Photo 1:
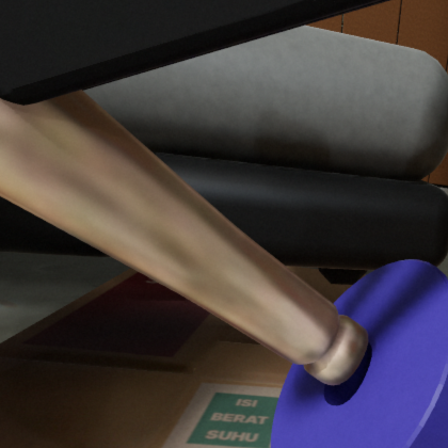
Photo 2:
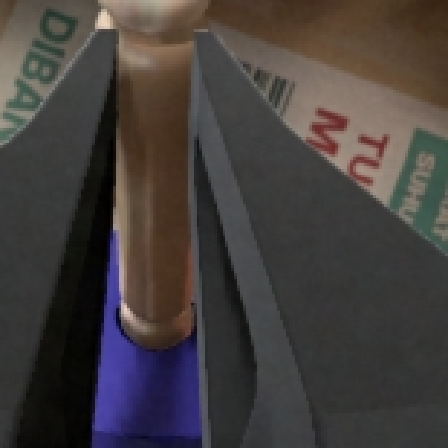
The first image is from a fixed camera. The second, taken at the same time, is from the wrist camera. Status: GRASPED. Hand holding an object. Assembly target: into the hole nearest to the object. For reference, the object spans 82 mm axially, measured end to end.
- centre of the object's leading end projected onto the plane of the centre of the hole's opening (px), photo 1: (354, 361)
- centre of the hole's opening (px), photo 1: (347, 371)
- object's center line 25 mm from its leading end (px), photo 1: (251, 290)
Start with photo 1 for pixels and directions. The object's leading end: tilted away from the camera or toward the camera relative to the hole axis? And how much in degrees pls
8° away
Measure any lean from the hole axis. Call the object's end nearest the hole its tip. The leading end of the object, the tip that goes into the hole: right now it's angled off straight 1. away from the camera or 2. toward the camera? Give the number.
1
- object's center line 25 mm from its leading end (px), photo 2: (155, 241)
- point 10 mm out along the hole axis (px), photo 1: (311, 351)
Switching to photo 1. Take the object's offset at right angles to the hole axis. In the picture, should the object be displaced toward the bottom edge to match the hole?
Yes
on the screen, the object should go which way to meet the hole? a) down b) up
a
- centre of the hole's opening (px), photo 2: (153, 321)
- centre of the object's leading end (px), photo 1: (344, 355)
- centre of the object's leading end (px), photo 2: (156, 321)
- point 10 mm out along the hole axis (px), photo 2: (158, 288)
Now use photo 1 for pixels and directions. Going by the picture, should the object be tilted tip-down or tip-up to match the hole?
tip-up
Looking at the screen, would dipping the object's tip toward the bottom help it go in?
No
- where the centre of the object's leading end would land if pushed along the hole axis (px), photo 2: (154, 331)
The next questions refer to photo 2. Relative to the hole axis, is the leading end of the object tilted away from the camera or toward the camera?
away
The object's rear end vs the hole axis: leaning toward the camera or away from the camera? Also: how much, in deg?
6° toward
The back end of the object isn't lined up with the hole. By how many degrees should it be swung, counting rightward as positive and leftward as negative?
+6°
